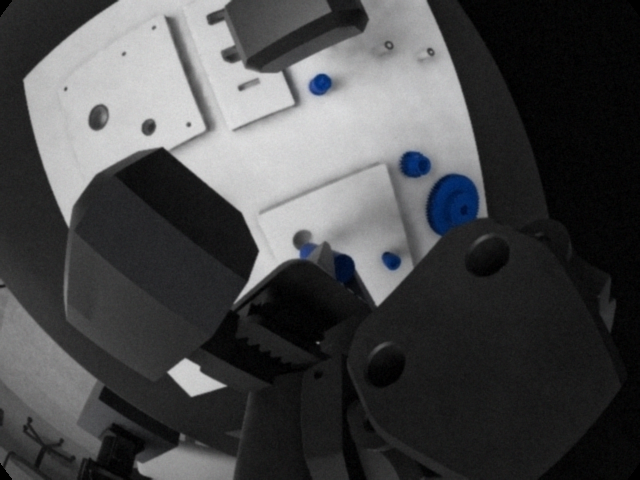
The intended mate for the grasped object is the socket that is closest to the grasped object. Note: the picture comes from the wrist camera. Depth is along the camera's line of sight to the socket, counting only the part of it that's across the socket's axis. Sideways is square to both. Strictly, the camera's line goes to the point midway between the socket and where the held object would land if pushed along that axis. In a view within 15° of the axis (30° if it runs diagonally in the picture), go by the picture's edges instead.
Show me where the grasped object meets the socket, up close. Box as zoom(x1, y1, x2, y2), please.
zoom(250, 210, 360, 320)
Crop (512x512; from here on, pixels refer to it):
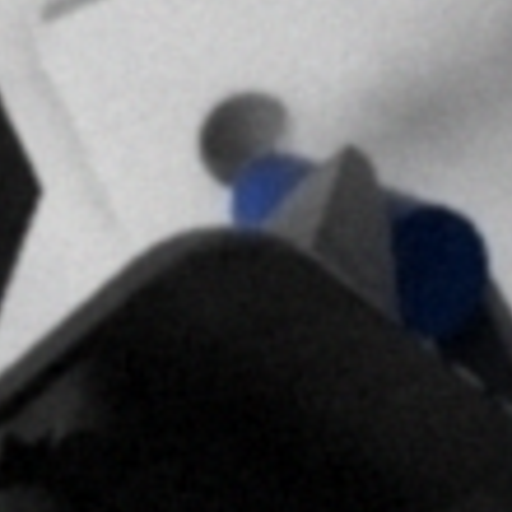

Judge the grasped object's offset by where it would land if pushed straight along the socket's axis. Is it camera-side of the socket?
No.

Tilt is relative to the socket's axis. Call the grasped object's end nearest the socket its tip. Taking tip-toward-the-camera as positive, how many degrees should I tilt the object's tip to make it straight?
5 degrees

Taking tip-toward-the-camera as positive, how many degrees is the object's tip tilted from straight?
-5 degrees

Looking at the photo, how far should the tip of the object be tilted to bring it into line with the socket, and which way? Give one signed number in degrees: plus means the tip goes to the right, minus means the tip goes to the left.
13°

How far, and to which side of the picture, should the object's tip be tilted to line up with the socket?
13° to the right
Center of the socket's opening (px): (251, 142)
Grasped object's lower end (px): (280, 205)
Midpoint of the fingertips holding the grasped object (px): (370, 213)
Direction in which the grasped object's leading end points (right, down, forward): [-0.38, -0.12, 0.92]
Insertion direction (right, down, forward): [-0.22, -0.31, 0.93]
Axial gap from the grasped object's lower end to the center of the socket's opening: 18.4 mm
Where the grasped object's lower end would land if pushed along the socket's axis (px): (260, 165)
